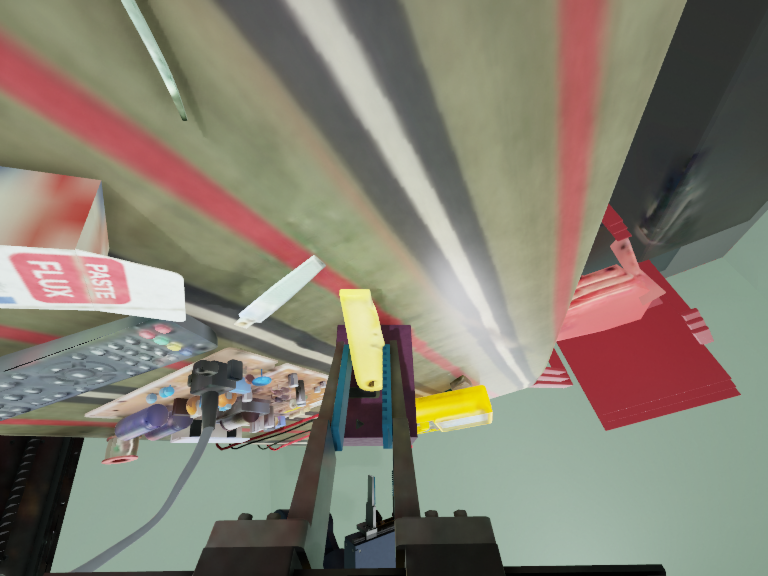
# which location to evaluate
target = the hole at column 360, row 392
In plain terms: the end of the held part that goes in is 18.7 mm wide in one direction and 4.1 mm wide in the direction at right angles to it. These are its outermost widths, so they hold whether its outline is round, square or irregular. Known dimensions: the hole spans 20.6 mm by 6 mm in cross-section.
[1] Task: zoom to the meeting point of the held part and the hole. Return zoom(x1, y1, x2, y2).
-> zoom(330, 310, 440, 420)
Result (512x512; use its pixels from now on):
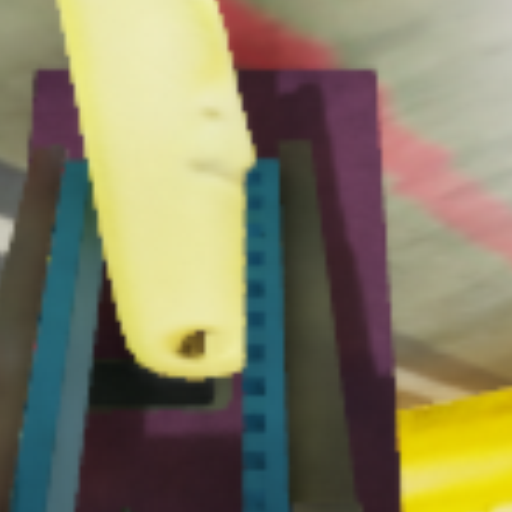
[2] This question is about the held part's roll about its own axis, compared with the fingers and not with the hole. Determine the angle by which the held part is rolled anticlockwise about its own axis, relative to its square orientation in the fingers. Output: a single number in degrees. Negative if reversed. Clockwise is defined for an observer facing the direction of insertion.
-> 1
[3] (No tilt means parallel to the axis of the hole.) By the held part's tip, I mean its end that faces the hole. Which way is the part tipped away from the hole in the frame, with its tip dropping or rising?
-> dropping
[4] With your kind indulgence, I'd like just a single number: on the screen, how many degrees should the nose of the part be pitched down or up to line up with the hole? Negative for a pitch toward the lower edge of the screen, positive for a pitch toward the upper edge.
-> +12°
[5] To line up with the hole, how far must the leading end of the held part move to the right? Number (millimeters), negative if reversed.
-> -8.6
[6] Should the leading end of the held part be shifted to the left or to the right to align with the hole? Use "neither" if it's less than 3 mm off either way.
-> left
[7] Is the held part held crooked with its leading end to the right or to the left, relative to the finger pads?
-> right
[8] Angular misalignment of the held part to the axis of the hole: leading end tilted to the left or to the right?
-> right
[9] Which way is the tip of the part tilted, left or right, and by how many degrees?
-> Right, 4 degrees
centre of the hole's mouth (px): (140, 384)
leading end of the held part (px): (202, 367)
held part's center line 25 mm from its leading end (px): (185, 271)
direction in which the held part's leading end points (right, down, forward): [0.06, 0.69, 0.72]
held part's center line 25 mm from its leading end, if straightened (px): (200, 311)
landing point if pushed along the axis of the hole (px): (203, 379)
